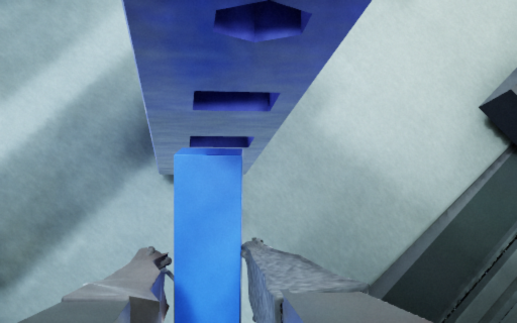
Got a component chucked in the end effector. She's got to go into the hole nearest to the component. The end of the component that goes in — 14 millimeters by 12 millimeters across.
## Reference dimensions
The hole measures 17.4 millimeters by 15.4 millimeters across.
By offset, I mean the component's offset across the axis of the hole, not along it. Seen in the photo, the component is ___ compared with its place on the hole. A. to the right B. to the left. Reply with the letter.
B

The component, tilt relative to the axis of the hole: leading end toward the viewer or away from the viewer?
toward

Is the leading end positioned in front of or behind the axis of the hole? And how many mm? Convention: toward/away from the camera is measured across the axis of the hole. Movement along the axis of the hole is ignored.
2.8 mm behind

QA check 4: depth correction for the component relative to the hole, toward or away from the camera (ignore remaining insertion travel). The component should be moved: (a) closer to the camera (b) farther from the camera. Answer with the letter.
a

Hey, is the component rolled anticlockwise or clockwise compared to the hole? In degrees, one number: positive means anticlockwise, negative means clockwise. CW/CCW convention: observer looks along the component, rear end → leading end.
7

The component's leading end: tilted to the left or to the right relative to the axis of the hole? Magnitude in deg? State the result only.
1° right
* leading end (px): (210, 151)
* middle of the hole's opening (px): (234, 101)
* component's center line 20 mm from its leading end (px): (209, 242)
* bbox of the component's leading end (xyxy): [173, 147, 243, 155]
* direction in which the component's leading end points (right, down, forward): [0.02, -0.99, -0.13]
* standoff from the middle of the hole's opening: 10.1 mm
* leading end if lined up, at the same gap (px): (234, 148)
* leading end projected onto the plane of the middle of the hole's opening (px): (210, 105)
